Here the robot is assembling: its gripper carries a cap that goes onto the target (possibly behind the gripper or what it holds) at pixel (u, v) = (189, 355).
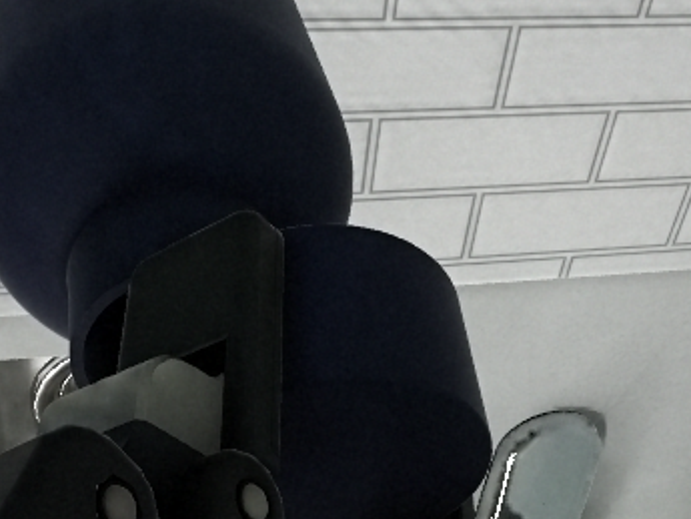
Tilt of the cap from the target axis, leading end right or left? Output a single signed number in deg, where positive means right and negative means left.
7
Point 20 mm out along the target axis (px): (203, 450)
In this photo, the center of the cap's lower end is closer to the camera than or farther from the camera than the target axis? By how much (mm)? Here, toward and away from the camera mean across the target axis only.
Closer, 8 mm
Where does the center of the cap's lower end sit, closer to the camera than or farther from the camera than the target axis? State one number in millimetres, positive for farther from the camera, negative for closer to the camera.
-8
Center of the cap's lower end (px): (316, 325)
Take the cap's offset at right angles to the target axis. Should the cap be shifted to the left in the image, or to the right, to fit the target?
It should be shifted to the left.
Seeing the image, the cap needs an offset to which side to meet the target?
The left
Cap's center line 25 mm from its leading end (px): (333, 469)
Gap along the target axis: 8 mm
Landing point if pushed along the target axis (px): (306, 290)
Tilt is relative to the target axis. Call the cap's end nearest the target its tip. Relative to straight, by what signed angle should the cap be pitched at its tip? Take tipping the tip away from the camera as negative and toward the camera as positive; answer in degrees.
-7°
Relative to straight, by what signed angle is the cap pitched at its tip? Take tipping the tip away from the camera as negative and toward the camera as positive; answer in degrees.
+7°
